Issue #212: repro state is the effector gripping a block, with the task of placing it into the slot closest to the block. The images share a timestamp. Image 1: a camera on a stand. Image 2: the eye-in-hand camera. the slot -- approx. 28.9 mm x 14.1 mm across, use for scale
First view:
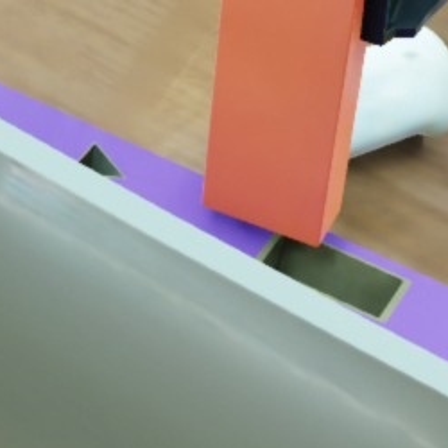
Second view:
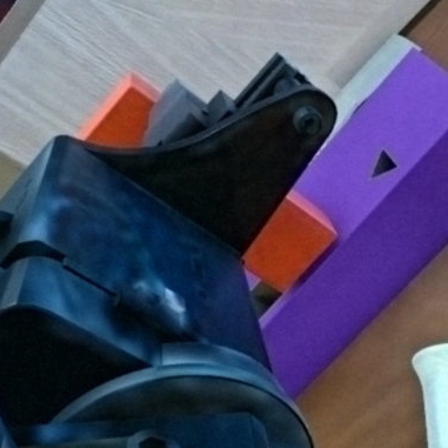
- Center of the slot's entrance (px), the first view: (332, 272)
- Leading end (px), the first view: (270, 208)
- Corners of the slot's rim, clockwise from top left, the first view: (287, 227), (404, 280), (378, 318), (260, 264)
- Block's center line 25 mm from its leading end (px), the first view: (281, 124)
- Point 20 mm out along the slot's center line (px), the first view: (350, 205)
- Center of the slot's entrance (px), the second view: (275, 282)
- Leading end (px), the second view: (305, 253)
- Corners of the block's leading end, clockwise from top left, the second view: (326, 214), (339, 236), (283, 294), (274, 269)
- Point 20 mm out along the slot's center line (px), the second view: (233, 261)
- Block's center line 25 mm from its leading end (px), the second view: (253, 217)
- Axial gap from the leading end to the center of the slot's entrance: 4.1 mm
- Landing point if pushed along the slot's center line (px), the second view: (313, 258)
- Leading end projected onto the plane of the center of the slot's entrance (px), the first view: (267, 221)
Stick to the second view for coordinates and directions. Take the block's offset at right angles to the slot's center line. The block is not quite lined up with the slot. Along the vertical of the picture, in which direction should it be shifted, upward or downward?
Downward
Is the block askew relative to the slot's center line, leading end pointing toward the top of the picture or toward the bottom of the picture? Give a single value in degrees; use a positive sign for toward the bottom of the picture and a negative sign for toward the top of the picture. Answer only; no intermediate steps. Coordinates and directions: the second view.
5
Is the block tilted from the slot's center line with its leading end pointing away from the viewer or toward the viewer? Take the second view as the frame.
Toward
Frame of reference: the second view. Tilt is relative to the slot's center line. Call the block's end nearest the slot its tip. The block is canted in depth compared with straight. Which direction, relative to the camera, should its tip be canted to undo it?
Away from the camera
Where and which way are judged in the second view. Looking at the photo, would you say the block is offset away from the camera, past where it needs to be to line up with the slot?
No
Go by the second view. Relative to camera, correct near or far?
Far
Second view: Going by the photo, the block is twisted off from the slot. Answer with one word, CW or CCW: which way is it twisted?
CCW
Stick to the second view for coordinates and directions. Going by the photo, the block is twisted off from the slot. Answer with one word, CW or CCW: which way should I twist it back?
CW
